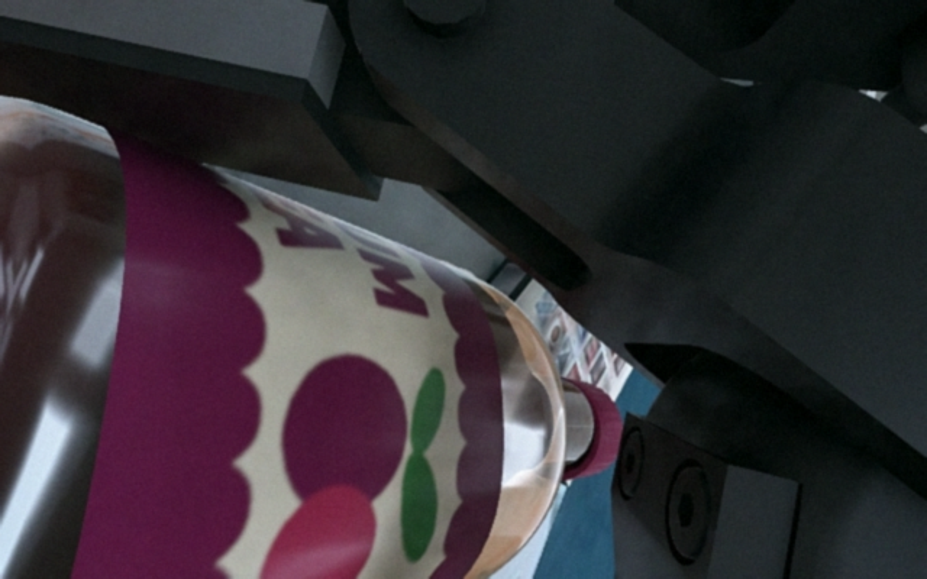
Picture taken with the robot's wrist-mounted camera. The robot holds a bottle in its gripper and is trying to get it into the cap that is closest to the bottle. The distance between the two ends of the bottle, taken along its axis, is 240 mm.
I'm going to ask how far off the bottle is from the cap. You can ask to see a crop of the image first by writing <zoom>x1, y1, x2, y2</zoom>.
<zoom>300, 179, 700, 579</zoom>
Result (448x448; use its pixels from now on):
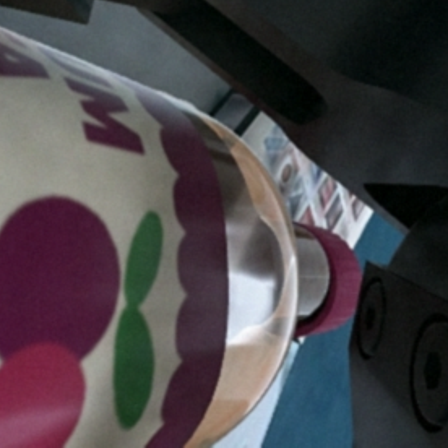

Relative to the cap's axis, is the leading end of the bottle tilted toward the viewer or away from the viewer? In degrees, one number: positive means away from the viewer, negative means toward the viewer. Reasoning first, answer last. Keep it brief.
If it were straight, the bottle would be seen about 28° from end-on
It's seen about 26° from end-on
Its rear end leans 28 - 26 = 2° toward the viewer, so its leading end points away from the viewer
Answer: 2

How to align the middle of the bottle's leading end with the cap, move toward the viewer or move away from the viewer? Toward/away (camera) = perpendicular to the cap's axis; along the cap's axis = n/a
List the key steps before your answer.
Leading end at [283, 270], cap at [283, 277]
Gap along the axis ≈ 4.1 mm
Pushed straight in, it lands at [290, 270]
Its miss has a component of 7.6 px toward the viewer
Scale that way ≈ 3.3 px/mm
Offset = 7.6 / 3.3 = 2.3 mm
Answer: away
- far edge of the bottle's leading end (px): [242, 271]
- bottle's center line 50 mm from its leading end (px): [169, 271]
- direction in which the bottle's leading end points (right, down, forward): [0.59, 0.21, 0.78]
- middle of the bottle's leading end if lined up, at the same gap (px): [276, 277]
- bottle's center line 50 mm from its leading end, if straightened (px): [161, 271]
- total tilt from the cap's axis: 2°
